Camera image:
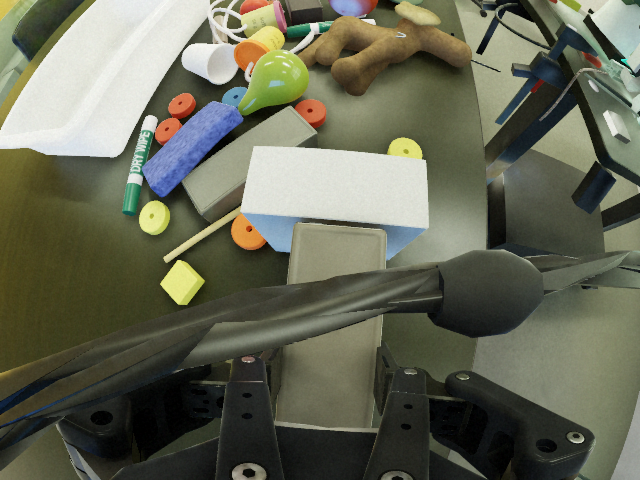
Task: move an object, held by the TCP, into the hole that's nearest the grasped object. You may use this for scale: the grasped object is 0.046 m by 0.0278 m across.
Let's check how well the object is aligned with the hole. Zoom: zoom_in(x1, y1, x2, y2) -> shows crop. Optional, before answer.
zoom_in(140, 130, 490, 480)
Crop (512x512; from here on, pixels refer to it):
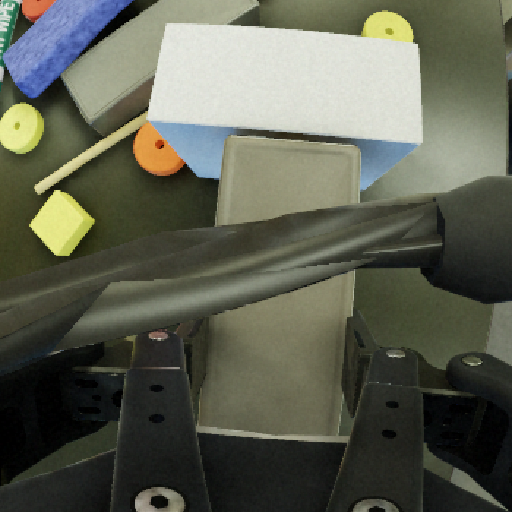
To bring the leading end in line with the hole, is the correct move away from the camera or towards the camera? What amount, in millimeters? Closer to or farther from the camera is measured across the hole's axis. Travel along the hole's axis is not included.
away, 15.0 mm
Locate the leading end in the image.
(291,150)
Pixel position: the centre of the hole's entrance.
(291,149)
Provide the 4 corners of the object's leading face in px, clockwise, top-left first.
(225,133), (361,145), (345,164), (231,155)
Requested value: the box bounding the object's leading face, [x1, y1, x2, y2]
[225, 133, 361, 164]
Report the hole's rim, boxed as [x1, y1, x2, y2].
[227, 133, 357, 163]
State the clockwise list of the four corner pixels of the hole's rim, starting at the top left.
(227,133), (357,144), (344,163), (234,154)
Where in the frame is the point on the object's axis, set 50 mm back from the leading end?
(280,290)
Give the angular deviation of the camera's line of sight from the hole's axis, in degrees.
74.7°
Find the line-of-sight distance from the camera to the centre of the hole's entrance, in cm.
16.4 cm
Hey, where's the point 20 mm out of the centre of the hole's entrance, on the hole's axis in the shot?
(286,199)
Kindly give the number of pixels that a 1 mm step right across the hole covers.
2.5
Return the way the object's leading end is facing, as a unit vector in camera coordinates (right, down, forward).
[0.09, -0.97, 0.24]
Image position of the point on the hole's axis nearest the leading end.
(290,160)
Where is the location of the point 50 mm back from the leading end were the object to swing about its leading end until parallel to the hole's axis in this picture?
(278,290)
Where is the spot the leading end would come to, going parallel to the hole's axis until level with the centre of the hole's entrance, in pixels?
(292,138)
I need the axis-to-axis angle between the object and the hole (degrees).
0.7°
